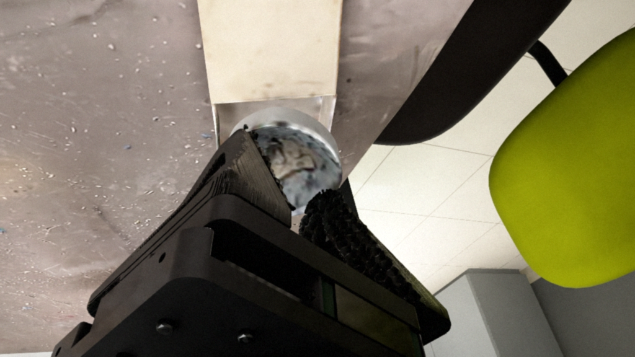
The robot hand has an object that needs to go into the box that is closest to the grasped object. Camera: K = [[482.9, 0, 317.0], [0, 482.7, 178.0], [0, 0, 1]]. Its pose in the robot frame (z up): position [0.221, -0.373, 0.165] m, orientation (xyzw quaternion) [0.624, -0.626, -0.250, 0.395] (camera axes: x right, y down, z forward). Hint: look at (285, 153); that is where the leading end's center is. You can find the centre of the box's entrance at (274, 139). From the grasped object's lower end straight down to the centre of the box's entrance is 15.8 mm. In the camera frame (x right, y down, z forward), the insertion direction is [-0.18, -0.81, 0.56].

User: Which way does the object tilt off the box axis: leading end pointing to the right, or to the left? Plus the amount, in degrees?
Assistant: right, 12.0°
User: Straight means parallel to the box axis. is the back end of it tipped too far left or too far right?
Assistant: left
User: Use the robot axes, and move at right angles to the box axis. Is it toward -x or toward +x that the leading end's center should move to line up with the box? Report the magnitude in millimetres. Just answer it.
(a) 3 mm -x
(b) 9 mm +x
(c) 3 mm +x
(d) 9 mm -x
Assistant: d
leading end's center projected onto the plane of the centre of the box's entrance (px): (280, 125)
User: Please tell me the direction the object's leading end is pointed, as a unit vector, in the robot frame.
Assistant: [-0.15, -0.23, -0.96]
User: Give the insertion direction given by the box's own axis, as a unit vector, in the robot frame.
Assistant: [0.00, 0.00, -1.00]
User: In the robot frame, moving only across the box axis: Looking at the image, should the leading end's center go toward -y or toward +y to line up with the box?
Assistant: +y
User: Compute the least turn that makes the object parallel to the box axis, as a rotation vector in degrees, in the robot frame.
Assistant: [13, -9, 0]
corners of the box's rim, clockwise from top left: (214, 103), (333, 95), (321, 167), (223, 177)
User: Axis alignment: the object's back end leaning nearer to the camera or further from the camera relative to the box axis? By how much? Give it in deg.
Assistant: nearer, 10.9°
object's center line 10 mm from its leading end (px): (283, 169)
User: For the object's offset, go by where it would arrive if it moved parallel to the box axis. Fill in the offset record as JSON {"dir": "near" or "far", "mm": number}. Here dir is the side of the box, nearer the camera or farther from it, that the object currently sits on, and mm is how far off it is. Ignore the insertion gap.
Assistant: {"dir": "near", "mm": 8}
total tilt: 16.2°
